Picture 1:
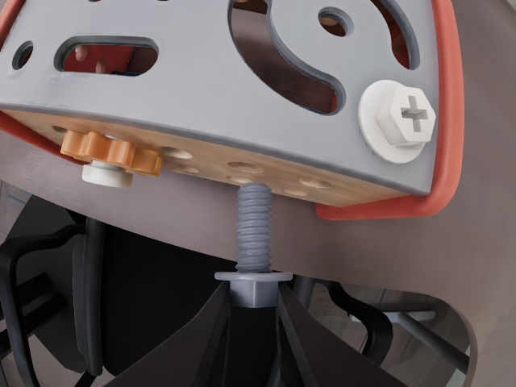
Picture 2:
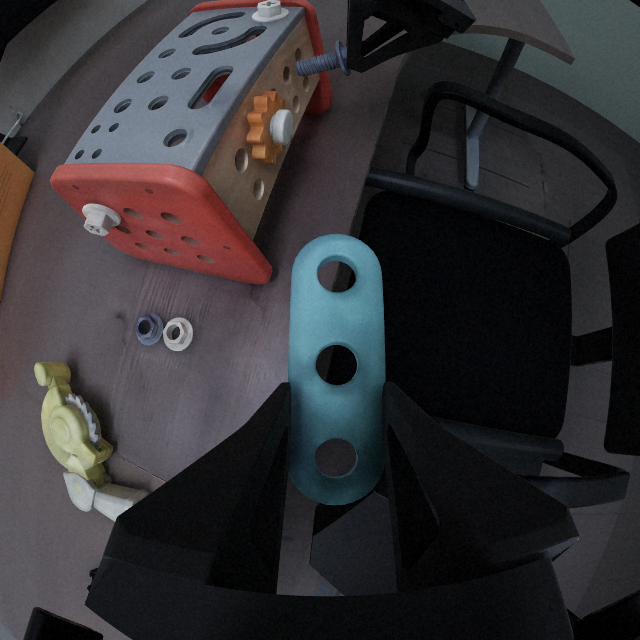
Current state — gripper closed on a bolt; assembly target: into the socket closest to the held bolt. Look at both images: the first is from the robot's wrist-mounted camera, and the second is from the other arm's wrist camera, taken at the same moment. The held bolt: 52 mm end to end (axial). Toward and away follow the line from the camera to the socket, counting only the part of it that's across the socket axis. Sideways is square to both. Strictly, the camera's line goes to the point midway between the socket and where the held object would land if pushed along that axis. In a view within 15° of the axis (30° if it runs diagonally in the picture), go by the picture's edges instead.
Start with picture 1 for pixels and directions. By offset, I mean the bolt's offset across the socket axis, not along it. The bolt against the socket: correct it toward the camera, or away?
away

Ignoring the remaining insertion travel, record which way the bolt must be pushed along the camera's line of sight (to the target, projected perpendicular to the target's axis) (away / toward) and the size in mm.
Away, 2.1 mm

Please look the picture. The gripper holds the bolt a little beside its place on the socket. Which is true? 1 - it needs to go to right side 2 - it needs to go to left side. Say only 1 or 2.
2

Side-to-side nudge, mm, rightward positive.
-6.2 mm

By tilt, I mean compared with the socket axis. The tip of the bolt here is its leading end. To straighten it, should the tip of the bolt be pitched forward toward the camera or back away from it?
The tip should be pitched forward toward the camera.

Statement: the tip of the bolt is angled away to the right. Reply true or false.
false
